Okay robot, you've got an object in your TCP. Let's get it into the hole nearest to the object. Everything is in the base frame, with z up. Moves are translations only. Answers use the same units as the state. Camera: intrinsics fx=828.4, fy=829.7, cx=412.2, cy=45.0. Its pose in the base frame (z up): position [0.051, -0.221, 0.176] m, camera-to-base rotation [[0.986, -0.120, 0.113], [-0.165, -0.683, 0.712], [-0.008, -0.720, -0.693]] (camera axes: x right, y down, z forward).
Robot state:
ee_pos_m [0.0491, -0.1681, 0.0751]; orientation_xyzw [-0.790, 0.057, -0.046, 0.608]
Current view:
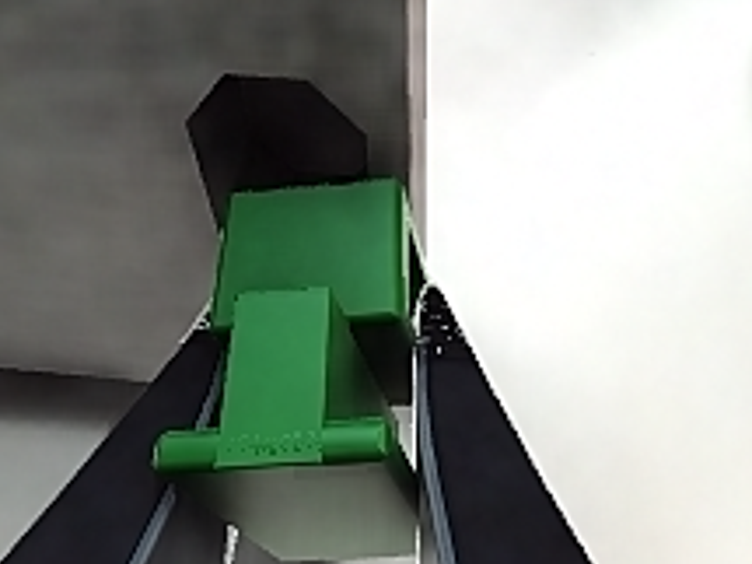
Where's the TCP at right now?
[0.0491, -0.1681, 0.0751]
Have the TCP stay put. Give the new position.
[0.0491, -0.1681, 0.0751]
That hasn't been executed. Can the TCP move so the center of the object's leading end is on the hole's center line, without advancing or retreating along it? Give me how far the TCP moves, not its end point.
[-0.0078, 0.0021, 0.0004]
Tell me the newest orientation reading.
[-0.790, 0.057, -0.046, 0.608]
